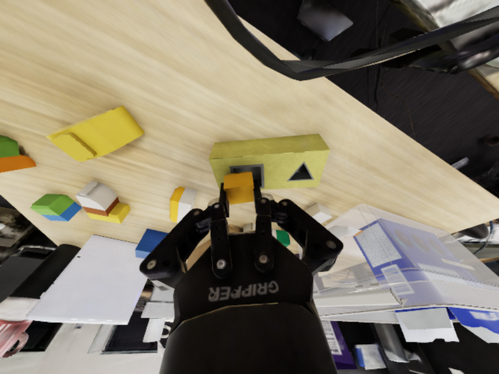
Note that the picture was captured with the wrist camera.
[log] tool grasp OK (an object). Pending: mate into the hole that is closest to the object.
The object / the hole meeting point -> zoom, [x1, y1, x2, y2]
[190, 110, 290, 210]
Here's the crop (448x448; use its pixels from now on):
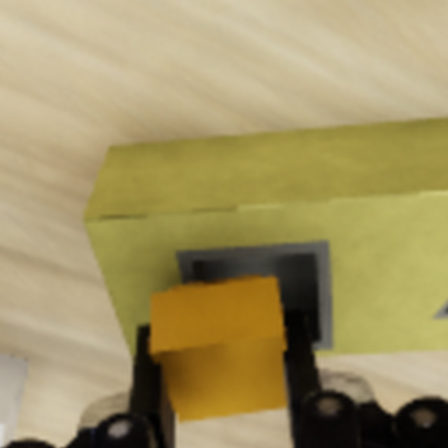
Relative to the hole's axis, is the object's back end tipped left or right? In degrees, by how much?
Right, 7°
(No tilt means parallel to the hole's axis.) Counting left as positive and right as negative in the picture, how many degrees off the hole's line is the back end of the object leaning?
-7°
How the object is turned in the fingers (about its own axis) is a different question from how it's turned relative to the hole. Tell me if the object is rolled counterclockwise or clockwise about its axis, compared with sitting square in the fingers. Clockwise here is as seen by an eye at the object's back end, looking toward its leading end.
Counterclockwise
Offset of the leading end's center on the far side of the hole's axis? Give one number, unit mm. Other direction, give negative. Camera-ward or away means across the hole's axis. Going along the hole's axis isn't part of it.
1.4
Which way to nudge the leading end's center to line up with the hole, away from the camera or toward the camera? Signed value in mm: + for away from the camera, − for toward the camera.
-1.4
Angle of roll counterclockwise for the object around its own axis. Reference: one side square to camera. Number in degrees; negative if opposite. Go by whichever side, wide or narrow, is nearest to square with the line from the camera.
7
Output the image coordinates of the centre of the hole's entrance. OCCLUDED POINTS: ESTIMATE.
(259, 303)
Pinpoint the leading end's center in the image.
(223, 312)
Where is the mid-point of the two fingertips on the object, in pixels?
(225, 342)
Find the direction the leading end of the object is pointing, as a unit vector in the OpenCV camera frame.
[-0.09, -0.78, 0.62]
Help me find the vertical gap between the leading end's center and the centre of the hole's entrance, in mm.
2.9 mm
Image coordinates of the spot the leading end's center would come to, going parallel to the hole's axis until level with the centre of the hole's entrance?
(223, 305)
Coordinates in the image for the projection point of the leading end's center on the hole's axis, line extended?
(259, 310)
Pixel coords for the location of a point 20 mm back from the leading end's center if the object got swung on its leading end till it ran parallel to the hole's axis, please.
(218, 364)
